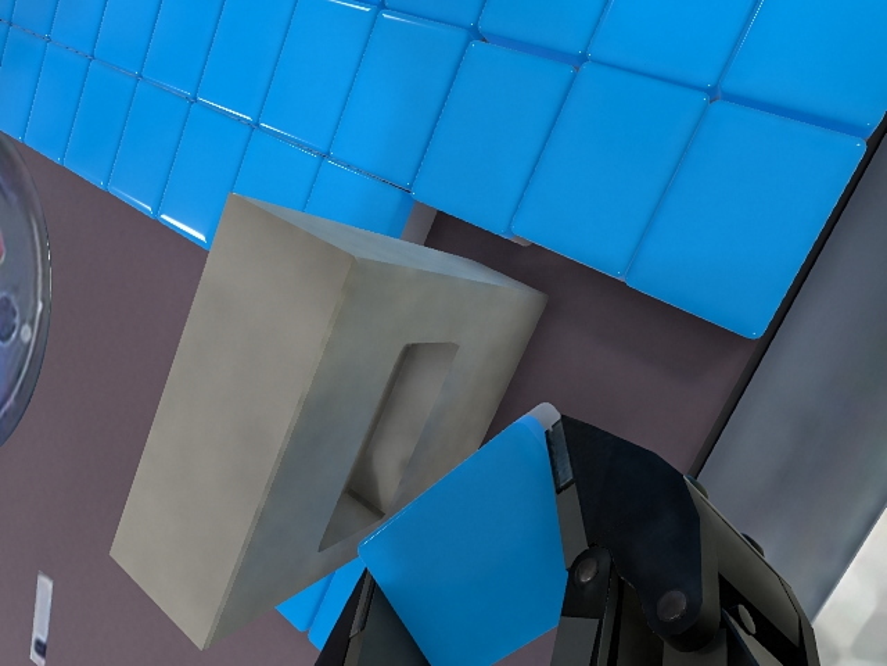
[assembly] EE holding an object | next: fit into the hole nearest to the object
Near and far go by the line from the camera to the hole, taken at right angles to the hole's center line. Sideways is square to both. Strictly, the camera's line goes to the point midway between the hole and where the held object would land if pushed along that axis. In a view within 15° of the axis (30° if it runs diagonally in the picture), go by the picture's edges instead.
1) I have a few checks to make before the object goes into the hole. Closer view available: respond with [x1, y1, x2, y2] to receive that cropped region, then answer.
[200, 206, 660, 666]
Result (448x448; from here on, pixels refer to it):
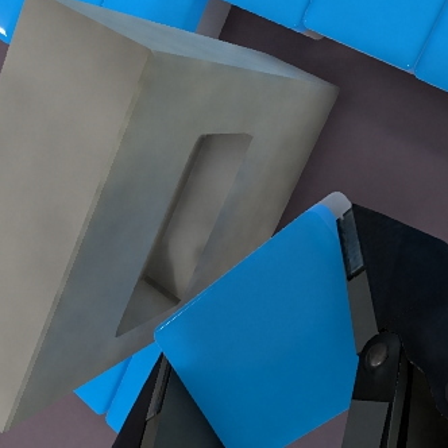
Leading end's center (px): (246, 258)
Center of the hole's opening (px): (187, 230)
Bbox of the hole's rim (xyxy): [112, 132, 255, 340]
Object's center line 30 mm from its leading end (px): (324, 366)
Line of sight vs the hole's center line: 67 degrees
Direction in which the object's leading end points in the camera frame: [-0.60, -0.78, 0.21]
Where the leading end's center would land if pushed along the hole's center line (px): (197, 226)
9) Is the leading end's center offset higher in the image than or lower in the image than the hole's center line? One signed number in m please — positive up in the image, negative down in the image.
+0.0022
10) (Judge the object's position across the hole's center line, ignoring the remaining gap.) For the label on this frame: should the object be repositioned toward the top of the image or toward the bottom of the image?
Bottom
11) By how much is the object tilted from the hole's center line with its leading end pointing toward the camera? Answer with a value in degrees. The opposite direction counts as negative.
+15
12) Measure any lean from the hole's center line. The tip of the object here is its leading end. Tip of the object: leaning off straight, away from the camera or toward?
Toward
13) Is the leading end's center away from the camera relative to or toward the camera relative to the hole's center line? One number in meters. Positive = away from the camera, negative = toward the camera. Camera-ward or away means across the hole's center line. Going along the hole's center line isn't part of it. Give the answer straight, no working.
+0.0039
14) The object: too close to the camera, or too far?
Too far
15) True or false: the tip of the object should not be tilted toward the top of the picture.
True
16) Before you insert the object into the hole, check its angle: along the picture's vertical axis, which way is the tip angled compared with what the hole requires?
Up
